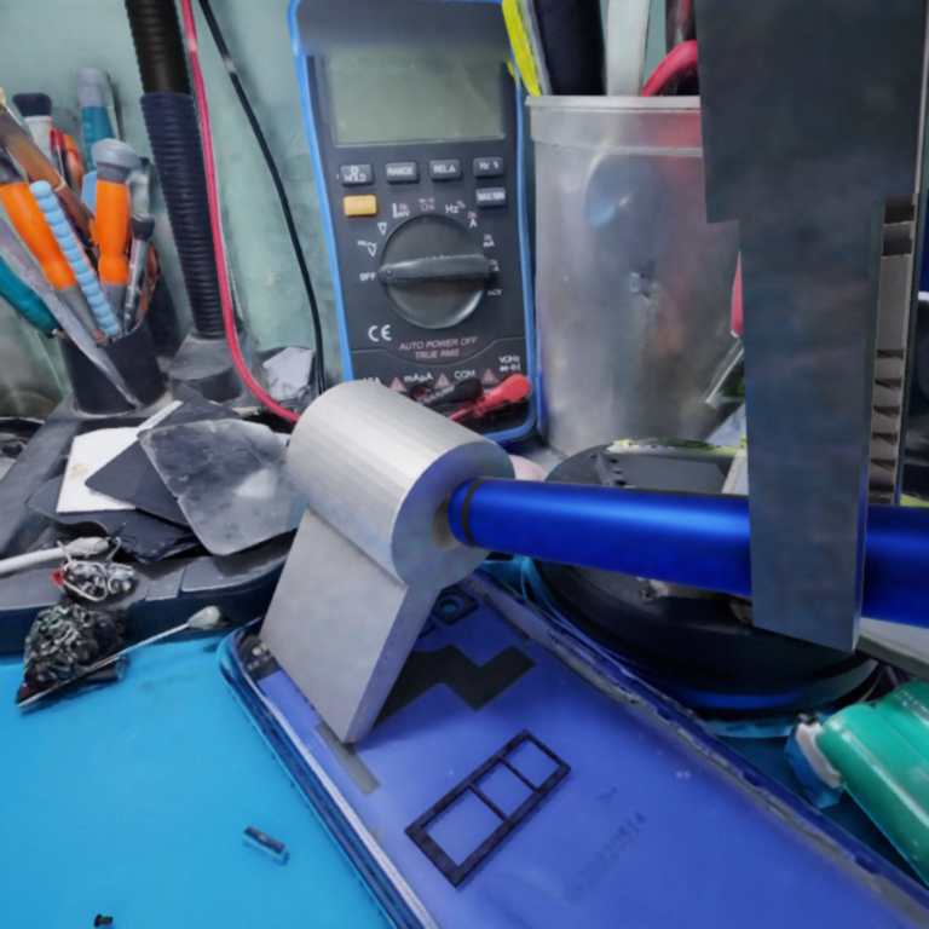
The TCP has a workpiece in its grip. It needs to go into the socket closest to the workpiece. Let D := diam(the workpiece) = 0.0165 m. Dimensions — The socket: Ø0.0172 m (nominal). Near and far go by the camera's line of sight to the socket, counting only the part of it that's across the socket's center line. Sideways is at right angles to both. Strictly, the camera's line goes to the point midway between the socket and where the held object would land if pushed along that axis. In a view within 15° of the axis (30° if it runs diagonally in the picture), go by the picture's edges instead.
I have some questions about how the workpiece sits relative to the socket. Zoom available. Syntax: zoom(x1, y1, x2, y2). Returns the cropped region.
zoom(310, 360, 710, 760)
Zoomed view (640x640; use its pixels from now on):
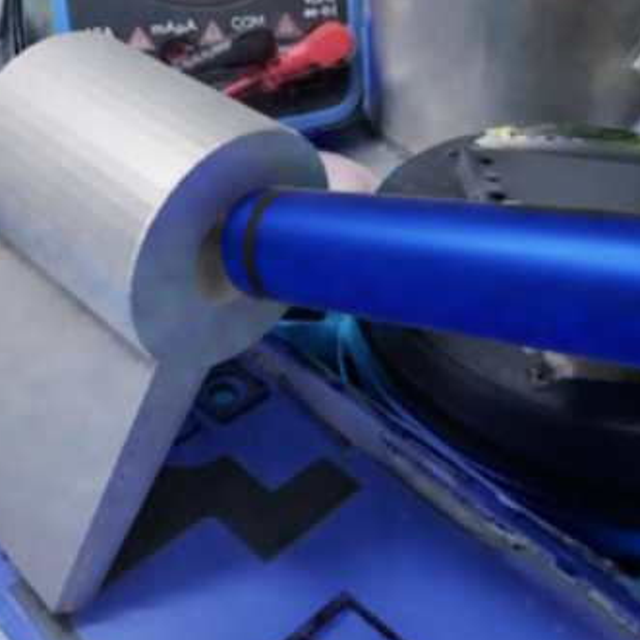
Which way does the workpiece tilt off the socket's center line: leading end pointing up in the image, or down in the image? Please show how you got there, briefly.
Leading end at [253, 241]
50 mm back along its center line: [575, 281]
If it were straight, that would be at [545, 429]
The difference has a component of 137.8 px up in the image
At about 8.86 px/mm, that's 137.8 / 8.86 = 15.6 mm
Its rear end leans asin(15.6 / 50) = 18° that way, so its leading end points down in the image
Answer: Down
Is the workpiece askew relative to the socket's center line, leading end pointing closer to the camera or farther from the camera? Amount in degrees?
Farther, 9 deg
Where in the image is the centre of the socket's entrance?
[237, 253]
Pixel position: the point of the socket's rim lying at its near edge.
[206, 233]
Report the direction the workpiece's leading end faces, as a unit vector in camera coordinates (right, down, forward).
[-0.71, -0.04, 0.70]
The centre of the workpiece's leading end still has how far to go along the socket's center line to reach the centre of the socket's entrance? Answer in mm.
2.2 mm
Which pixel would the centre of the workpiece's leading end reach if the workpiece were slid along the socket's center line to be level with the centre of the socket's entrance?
[243, 234]
